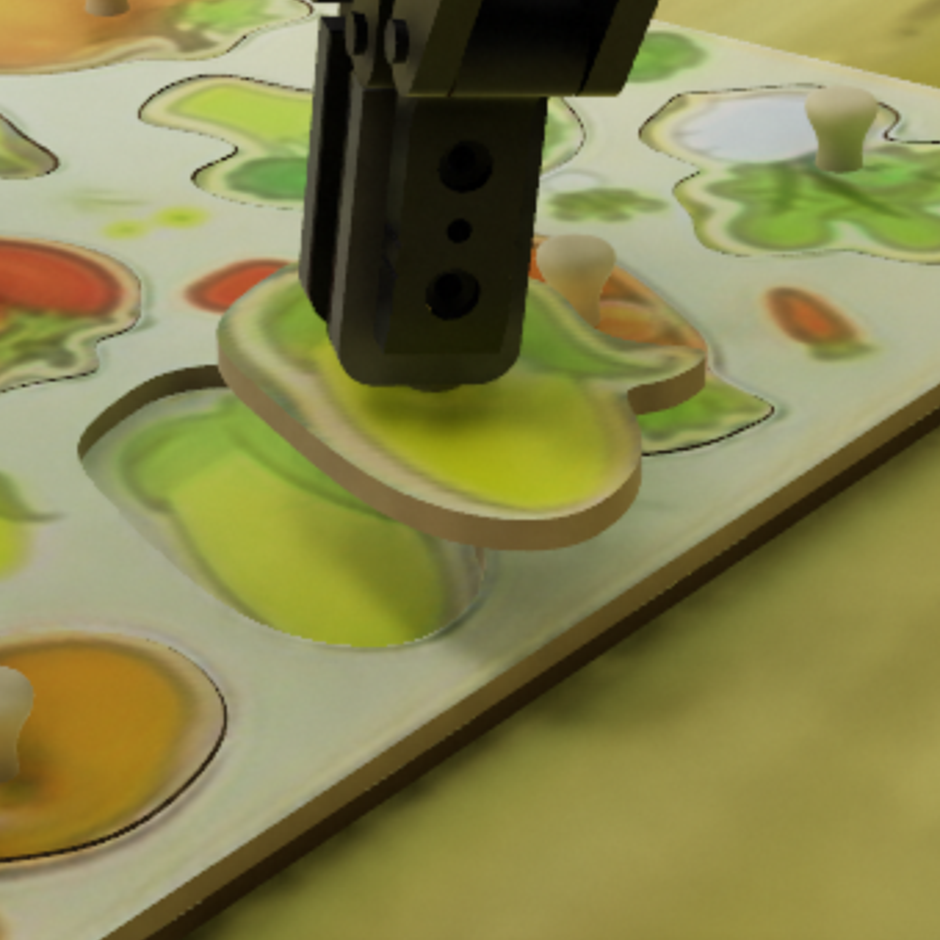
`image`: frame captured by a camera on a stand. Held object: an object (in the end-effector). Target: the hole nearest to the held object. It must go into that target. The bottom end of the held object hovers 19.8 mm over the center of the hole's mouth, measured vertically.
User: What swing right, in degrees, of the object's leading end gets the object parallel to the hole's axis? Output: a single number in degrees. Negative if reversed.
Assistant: -1

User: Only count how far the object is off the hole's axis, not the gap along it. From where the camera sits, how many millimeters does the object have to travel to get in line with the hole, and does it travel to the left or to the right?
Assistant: 18 mm, to the left

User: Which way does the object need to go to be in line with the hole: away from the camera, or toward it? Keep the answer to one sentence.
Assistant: It needs to go away from the camera.
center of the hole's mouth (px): (303, 491)
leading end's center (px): (451, 400)
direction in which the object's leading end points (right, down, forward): [0.01, 0.92, 0.38]
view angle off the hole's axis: 64 degrees
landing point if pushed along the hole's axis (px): (449, 547)
